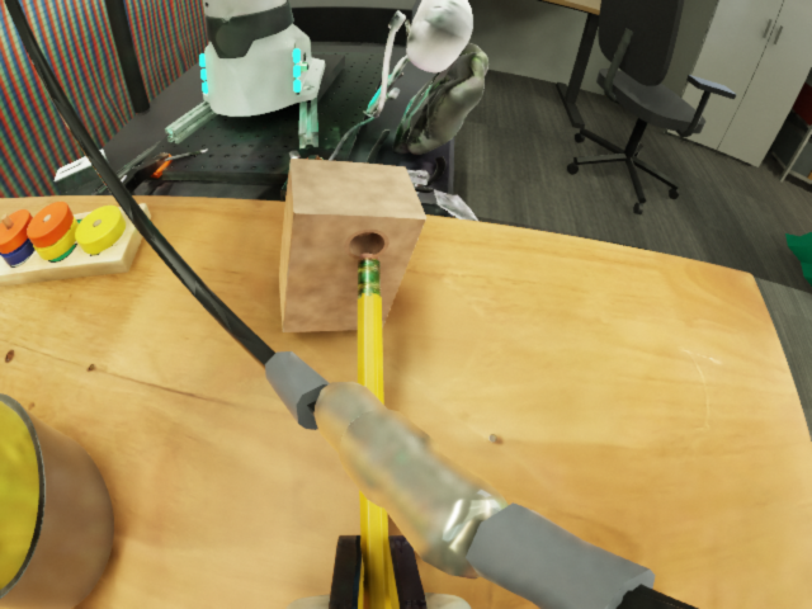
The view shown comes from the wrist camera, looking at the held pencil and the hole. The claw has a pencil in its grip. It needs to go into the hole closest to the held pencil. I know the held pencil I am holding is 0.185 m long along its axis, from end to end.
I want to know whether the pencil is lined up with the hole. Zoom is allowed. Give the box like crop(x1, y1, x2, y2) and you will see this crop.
crop(310, 200, 440, 330)
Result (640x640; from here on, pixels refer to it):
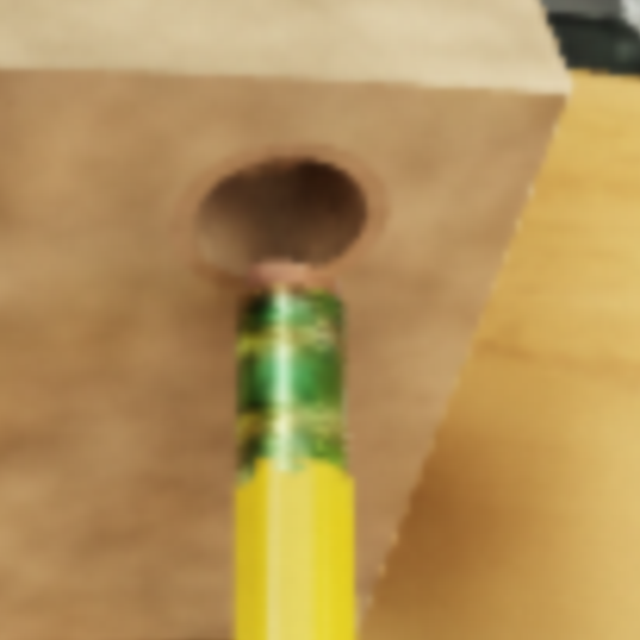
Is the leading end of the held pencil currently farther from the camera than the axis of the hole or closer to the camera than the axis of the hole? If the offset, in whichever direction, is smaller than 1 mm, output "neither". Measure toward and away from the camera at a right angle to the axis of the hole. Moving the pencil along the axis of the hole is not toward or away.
farther
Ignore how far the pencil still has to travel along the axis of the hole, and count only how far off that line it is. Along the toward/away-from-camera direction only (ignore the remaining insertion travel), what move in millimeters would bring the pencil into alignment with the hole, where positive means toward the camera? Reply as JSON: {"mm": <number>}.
{"mm": 4.0}
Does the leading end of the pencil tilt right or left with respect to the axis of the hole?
right
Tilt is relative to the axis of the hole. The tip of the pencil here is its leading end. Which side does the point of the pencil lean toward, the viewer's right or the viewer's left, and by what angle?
The viewer's right, 12°
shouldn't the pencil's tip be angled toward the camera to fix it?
no
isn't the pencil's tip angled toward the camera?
yes
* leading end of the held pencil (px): (291, 265)
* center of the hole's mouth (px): (280, 220)
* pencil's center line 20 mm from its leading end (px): (292, 501)
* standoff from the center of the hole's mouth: 1.1 mm
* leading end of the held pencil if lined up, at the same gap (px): (283, 230)
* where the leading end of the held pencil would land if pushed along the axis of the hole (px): (289, 254)
